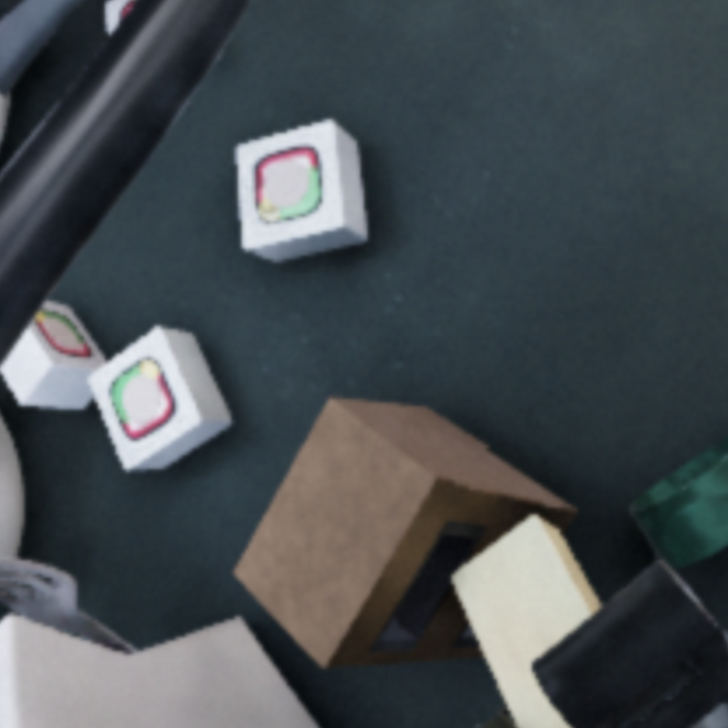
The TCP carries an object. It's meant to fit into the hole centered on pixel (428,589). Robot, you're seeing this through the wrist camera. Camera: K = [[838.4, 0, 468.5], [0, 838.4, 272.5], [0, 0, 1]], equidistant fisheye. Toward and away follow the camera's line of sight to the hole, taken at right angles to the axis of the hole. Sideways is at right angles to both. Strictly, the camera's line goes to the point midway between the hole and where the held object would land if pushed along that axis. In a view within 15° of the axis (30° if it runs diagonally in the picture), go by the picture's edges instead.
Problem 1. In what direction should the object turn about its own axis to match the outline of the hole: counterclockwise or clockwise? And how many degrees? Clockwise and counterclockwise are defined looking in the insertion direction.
counterclockwise, 8°
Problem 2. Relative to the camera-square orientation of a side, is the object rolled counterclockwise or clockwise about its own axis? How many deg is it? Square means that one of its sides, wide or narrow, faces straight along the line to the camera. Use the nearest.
counterclockwise, 20°
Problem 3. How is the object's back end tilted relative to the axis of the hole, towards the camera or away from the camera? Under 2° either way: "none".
towards
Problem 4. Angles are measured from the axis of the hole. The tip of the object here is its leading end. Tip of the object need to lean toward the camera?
Yes
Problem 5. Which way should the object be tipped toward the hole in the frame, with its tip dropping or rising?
dropping
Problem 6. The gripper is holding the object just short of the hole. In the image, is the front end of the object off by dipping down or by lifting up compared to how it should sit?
up
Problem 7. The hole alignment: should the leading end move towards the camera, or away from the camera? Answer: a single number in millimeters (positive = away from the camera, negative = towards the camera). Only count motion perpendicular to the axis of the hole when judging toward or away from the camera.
-1.6
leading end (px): x=503, y=551
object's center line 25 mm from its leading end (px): x=546, y=637
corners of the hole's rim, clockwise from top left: x=443, y=533, x=476, y=538, x=415, y=639, x=379, y=640
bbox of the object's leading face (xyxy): [449, 511, 556, 587]
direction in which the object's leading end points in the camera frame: [-0.34, -0.54, 0.77]
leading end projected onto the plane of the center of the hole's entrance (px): x=479, y=533
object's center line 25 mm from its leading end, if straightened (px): x=586, y=610
